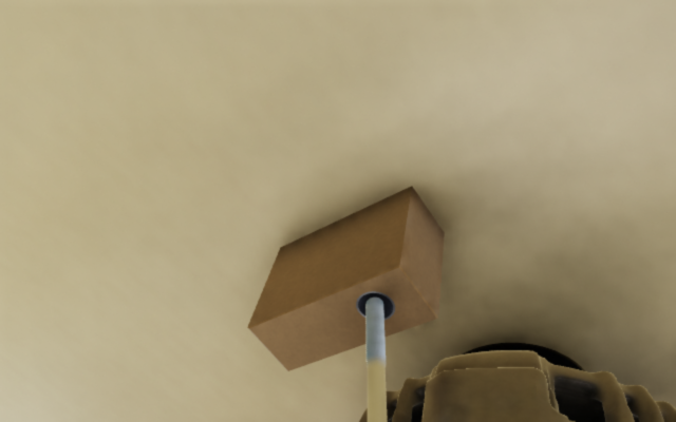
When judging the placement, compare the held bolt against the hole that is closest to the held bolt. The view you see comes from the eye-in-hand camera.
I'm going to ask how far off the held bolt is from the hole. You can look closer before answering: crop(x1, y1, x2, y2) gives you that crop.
crop(310, 240, 460, 390)
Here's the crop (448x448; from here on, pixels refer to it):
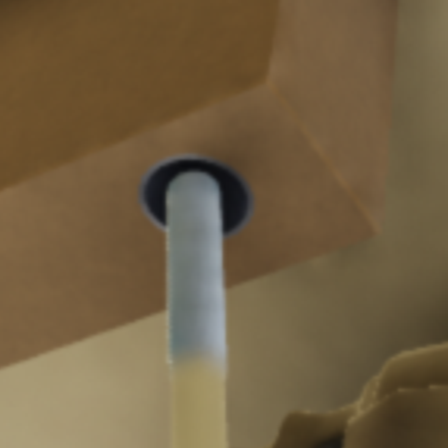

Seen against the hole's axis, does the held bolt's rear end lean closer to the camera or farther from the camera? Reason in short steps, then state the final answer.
Leading end at (193,187)
30 mm back along its center line: (198,424)
If it were straight, that would be at (145,442)
The difference has a component of 24.7 px closer to the camera
At about 8.41 px/mm, that's 24.7 / 8.41 = 2.9 mm
Its rear end leans asin(2.9 / 30) = 6° that way, so its leading end points farther from the camera
Answer: closer

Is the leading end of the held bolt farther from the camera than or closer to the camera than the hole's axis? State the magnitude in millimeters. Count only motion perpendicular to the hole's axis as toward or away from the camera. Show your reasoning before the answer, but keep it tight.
Leading end at (193,187), hole at (196,199)
Gap along the axis ≈ 0.8 mm
Pushed straight in, it lands at (194,181)
Its miss has a component of 16.6 px closer to the camera
Scale that way ≈ 7.95 px/mm
Offset = 16.6 / 7.95 = 2.1 mm
Answer: 2.1 mm closer

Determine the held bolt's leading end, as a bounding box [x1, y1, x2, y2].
[167, 166, 219, 208]

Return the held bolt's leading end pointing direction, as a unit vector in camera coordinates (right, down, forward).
[0.04, -0.49, 0.87]

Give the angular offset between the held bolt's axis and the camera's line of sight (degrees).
38

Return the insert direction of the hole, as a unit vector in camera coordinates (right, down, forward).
[0.18, -0.56, 0.81]
